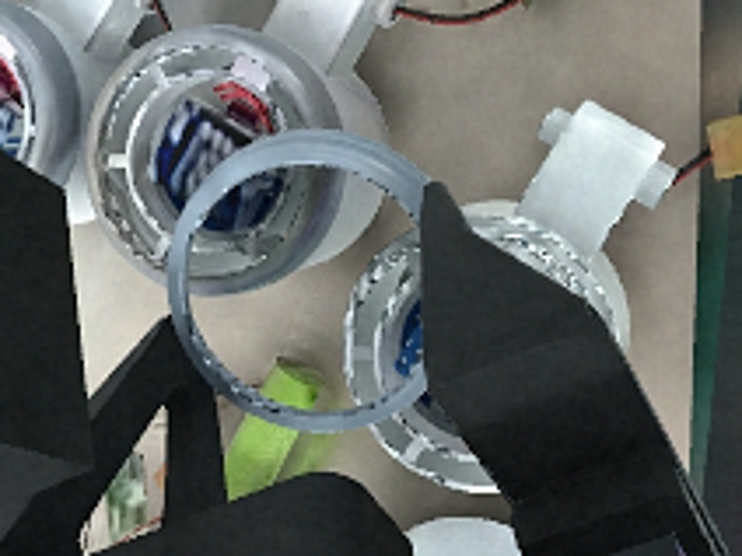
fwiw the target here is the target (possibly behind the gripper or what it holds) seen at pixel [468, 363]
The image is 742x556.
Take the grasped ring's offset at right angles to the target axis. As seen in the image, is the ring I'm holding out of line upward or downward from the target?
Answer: upward
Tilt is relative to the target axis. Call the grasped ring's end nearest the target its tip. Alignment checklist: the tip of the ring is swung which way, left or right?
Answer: left
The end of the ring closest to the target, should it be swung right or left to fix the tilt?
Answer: It should be swung right.
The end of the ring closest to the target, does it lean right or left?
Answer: It leans left.
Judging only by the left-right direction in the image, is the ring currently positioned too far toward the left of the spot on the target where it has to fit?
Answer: Yes
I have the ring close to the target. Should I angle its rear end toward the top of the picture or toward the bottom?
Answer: Top
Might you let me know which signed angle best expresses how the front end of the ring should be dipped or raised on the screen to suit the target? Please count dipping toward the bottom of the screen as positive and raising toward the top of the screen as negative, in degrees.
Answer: +7°
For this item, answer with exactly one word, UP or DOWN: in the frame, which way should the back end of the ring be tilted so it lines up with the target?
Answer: UP
